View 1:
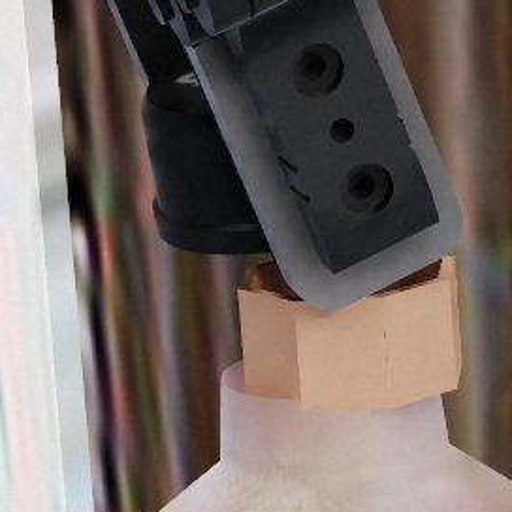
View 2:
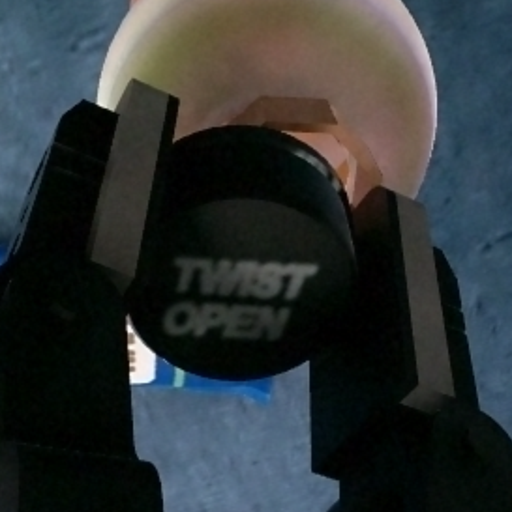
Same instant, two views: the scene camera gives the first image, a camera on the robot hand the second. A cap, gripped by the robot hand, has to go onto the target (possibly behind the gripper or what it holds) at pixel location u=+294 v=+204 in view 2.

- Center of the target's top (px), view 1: [347, 272]
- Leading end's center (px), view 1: [288, 204]
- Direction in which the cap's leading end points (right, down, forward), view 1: [0.19, 0.93, 0.31]
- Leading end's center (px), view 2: [236, 227]
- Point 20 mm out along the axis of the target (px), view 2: [309, 261]
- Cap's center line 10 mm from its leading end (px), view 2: [239, 267]
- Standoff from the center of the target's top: 7 mm
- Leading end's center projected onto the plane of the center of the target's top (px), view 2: [234, 208]
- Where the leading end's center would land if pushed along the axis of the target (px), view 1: [293, 263]

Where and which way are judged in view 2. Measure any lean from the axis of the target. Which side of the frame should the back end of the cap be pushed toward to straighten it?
Right

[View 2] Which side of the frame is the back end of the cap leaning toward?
Left

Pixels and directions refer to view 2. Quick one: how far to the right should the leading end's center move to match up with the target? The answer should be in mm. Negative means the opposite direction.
9

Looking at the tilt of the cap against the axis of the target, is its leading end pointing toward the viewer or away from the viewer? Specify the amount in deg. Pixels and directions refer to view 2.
9° toward

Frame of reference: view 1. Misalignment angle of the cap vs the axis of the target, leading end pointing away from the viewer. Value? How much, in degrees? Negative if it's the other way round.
6
